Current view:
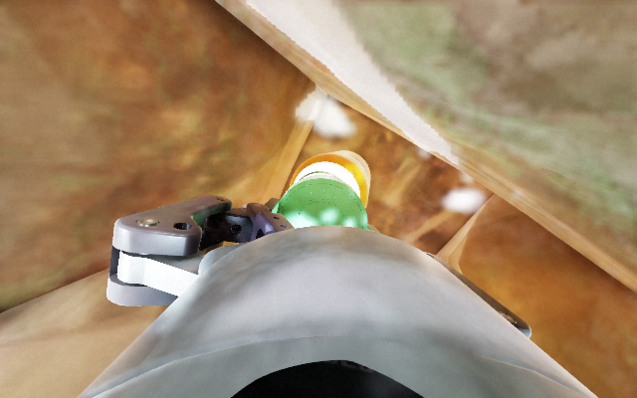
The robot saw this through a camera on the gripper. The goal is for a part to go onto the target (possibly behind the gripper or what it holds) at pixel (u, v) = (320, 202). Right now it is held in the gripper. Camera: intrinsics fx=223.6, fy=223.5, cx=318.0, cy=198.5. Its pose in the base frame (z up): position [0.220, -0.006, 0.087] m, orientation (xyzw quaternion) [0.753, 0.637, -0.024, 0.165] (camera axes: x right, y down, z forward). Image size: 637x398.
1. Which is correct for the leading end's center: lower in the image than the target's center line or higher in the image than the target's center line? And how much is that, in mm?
Lower, 4.2 mm
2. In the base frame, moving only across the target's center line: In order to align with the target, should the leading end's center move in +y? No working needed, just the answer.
No
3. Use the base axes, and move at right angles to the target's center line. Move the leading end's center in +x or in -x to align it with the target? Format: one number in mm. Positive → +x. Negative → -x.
-5.8
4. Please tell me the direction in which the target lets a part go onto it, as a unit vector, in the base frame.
[0.00, 0.00, -1.00]
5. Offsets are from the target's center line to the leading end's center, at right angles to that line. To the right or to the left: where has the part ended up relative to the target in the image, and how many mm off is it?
To the right, 8.6 mm
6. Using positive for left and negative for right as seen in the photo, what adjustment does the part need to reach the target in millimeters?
+8.6 mm
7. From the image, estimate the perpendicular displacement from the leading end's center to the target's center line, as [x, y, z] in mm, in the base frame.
[-5.8, -7.6, 0.0]
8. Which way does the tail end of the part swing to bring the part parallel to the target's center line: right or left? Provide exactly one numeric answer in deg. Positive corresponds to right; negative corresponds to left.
-13
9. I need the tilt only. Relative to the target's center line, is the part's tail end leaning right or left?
Right
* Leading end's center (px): [320, 217]
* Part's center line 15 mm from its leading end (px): [320, 223]
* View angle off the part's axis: 19°
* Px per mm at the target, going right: 1.0
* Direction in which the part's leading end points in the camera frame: [0.01, -0.24, 0.97]
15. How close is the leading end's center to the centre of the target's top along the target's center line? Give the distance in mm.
Can't tell exactly at this size: probably 28 to 50 mm. A closer look would help.
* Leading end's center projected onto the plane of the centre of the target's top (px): [328, 207]
